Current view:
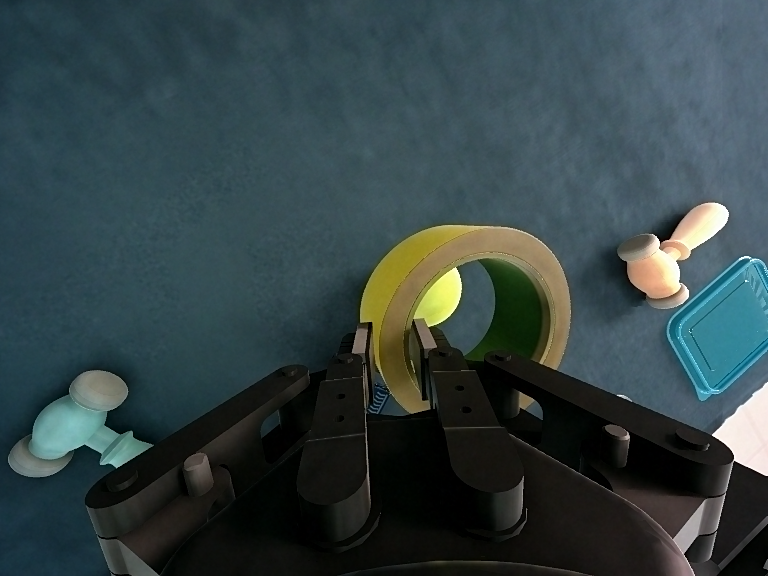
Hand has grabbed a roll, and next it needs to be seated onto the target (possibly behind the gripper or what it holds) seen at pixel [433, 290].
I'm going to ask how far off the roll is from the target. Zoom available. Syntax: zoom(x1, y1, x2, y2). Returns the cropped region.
zoom(320, 160, 580, 420)
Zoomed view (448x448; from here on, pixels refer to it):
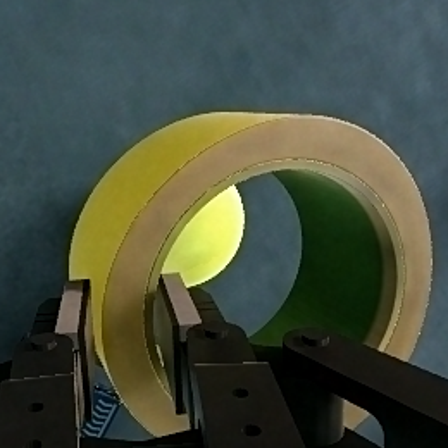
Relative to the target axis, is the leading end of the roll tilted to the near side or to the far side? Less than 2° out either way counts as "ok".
near side
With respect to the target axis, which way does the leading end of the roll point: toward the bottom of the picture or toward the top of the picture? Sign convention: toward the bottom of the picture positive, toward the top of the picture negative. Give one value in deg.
-7
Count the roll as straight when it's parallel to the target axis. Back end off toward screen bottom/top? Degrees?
Toward screen bottom, 7°
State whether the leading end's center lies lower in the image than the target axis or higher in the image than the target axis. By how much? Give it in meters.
lower, 0.0102 m
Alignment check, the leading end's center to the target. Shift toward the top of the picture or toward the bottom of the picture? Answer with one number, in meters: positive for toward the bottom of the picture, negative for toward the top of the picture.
-0.0102
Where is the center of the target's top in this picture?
(196, 224)
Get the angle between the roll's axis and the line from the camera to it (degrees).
29°
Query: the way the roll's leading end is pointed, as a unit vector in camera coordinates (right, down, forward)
[-0.24, -0.20, 0.95]
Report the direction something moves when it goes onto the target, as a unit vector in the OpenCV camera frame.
[-0.18, -0.06, 0.98]
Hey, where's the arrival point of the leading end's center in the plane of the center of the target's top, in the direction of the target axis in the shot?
(183, 246)
